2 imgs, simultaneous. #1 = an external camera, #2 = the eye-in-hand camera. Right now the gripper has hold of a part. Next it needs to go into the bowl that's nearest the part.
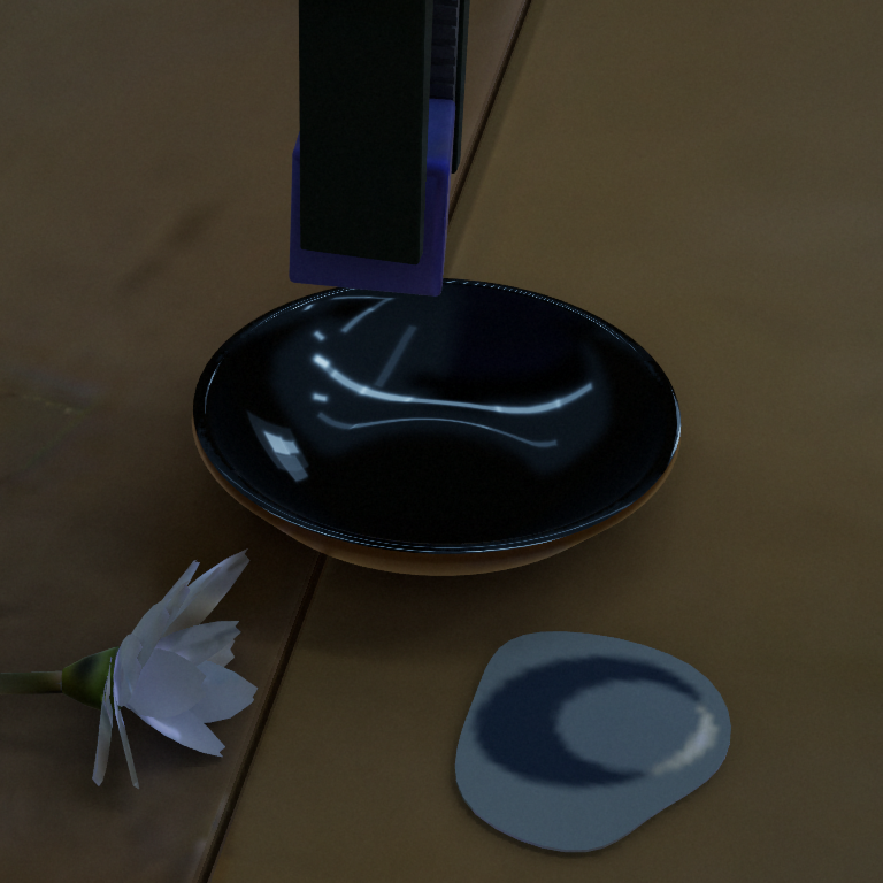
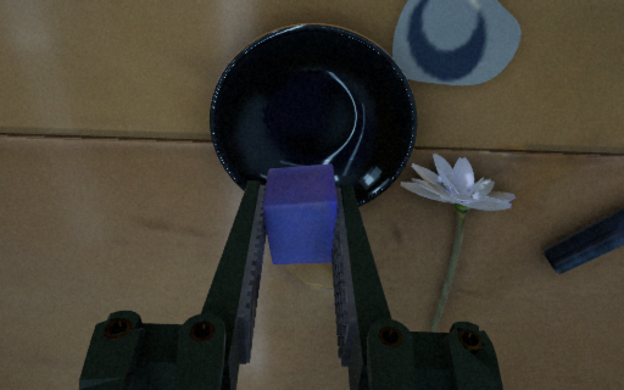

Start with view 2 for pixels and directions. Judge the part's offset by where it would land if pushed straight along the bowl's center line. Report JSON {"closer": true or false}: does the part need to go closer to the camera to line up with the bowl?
{"closer": true}
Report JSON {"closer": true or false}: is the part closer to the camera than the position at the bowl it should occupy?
{"closer": false}
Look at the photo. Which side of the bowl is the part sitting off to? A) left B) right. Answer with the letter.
A
